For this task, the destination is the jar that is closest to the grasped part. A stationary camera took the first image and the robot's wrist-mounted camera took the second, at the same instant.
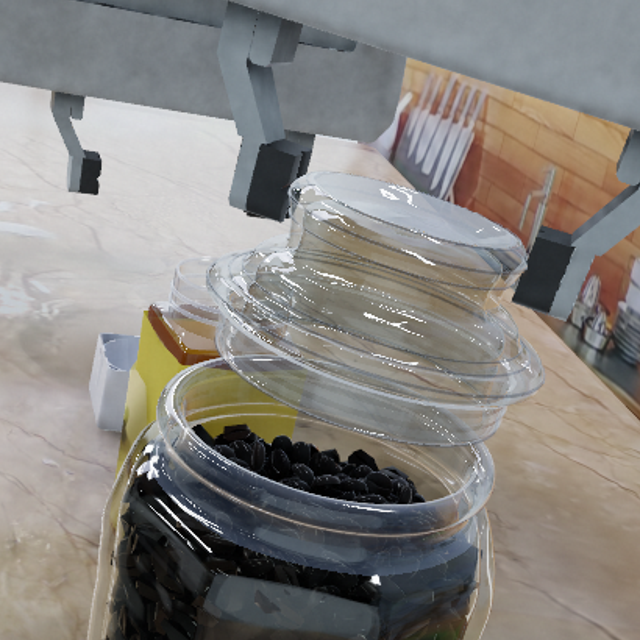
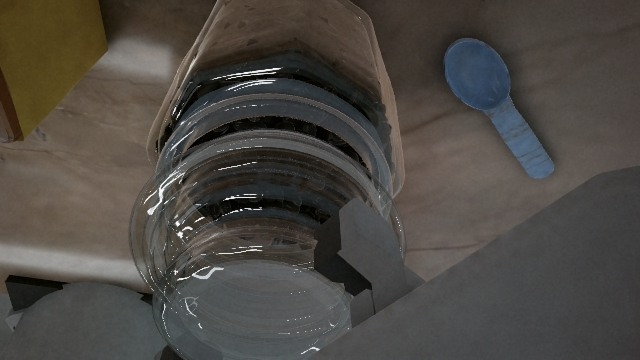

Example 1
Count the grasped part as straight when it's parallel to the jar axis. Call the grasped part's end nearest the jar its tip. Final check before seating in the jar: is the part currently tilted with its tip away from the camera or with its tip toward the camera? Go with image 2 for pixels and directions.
It is tilted with its tip 5° away from the camera.
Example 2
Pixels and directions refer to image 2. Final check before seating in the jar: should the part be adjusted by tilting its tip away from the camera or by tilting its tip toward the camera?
It should be adjusted by tilting its tip 5° toward the camera.
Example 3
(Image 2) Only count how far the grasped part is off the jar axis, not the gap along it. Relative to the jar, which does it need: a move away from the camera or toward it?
away
